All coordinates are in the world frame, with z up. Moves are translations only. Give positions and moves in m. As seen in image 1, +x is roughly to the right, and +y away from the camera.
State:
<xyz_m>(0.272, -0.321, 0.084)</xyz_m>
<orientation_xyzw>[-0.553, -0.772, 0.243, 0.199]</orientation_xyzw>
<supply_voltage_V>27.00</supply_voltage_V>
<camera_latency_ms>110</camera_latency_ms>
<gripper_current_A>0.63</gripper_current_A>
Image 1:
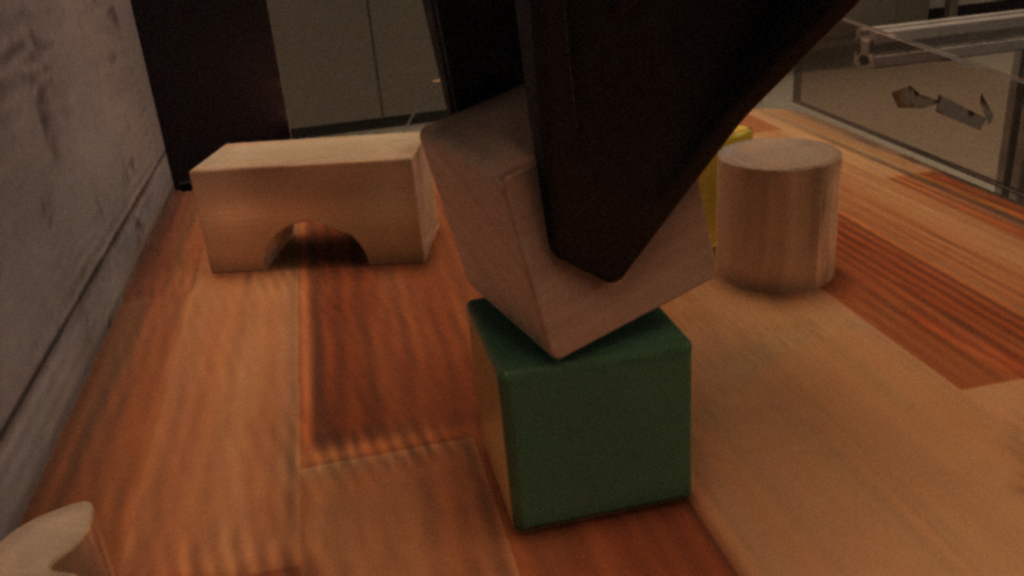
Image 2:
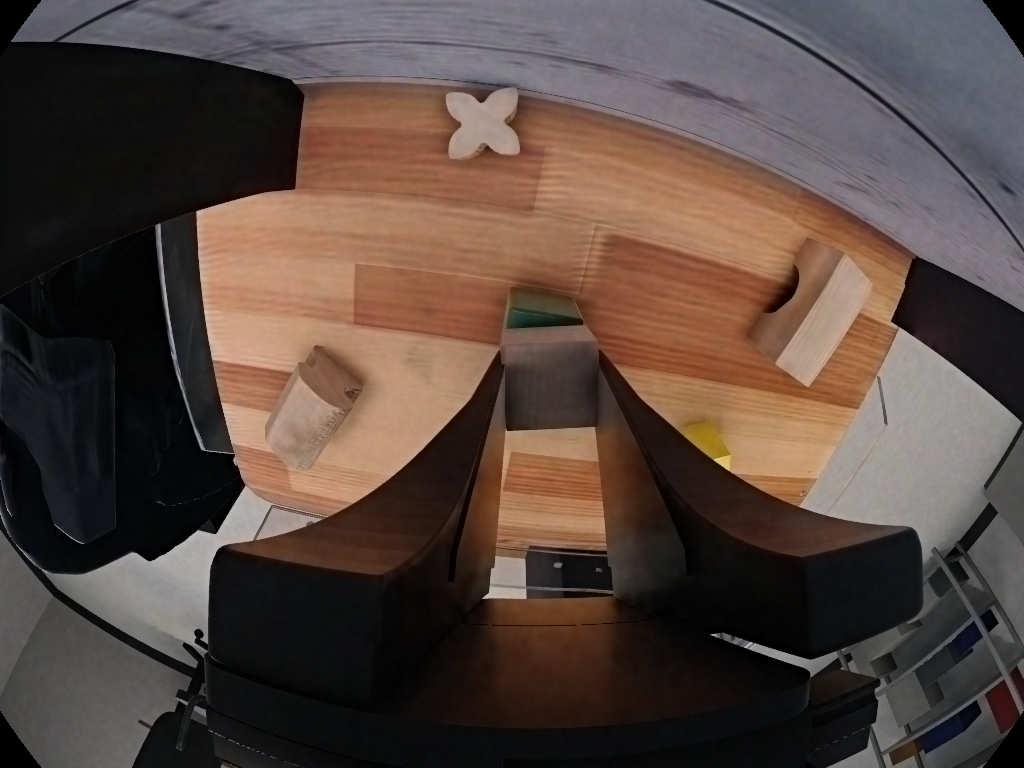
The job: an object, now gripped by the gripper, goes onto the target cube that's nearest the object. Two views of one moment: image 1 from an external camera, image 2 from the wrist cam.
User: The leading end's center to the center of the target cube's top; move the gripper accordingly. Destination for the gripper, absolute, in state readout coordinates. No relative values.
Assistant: (0.269, -0.325, 0.080)
